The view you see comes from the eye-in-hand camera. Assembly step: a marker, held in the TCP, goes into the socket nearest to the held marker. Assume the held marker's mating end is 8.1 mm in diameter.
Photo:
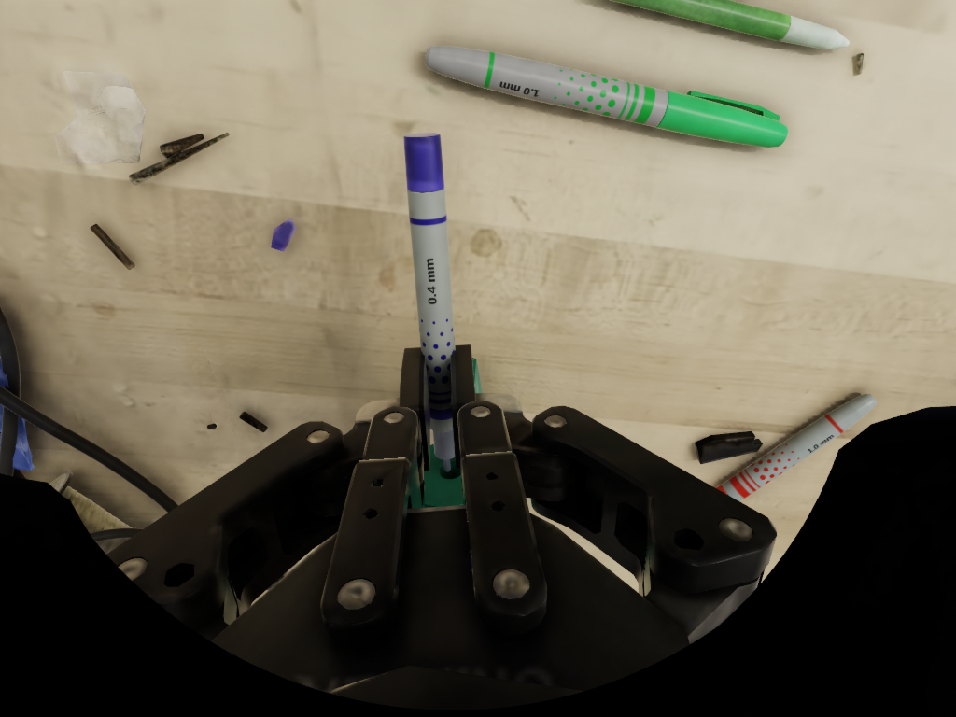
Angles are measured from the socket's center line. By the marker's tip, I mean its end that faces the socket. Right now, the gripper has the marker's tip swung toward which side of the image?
Left

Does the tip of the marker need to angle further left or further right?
Further right

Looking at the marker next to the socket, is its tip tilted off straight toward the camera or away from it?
Its tip is tilted off toward the camera.

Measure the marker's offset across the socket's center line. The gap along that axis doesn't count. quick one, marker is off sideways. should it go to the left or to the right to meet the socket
to the right
